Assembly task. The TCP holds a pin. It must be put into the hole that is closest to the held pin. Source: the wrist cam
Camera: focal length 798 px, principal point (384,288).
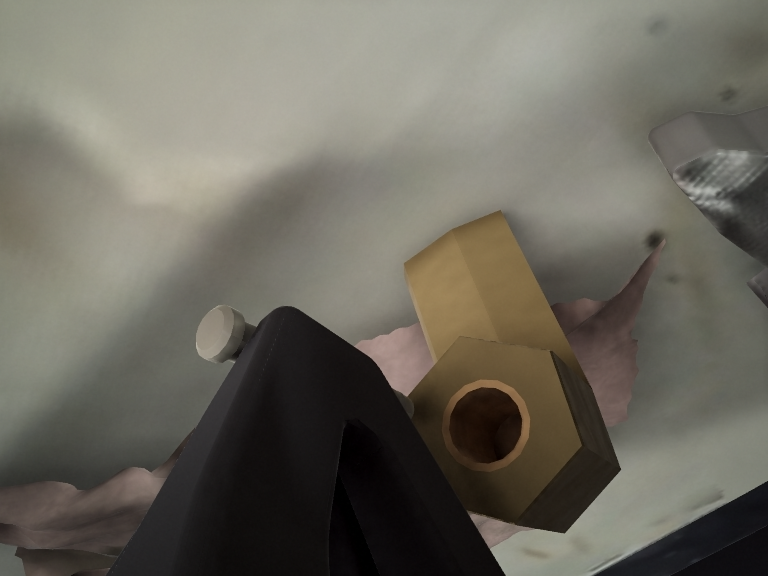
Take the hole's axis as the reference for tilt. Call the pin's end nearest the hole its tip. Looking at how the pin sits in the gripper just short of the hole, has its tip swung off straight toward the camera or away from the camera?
Its tip has swung 17° toward the camera.

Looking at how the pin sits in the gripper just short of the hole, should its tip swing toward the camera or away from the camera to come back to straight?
Its tip should swing 17° away from the camera.

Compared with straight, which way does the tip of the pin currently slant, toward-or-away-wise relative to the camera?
Toward the camera

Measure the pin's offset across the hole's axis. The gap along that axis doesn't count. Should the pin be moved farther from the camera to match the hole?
No

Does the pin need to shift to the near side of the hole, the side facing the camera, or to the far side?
near
